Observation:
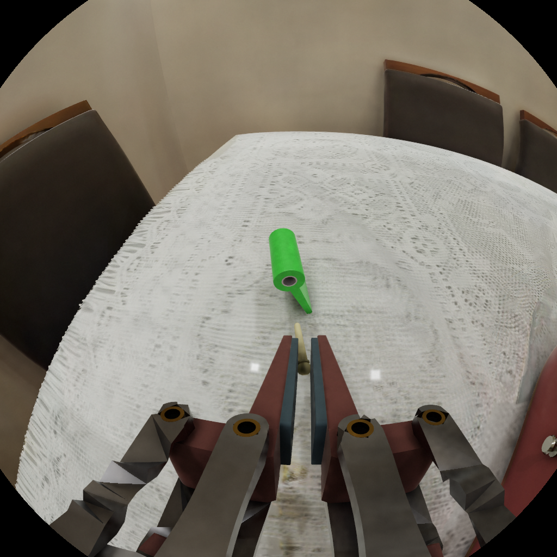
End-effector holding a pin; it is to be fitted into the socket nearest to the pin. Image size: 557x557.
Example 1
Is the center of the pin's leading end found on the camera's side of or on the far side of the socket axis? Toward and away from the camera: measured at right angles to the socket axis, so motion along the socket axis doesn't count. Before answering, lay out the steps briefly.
Leading end at (296, 323), socket at (289, 281)
Gap along the axis ≈ 29.9 mm
Pushed straight in, it lands at (290, 283)
Its miss has a component of 2.2 px away from the camera
Scale that way ≈ 1.02 px/mm
Offset = 2.2 / 1.02 = 2.2 mm
Answer: Far side
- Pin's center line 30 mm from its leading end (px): (305, 374)
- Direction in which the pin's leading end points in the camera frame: [-0.10, -0.74, 0.67]
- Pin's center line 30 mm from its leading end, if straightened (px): (305, 374)
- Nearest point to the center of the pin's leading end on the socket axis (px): (296, 322)
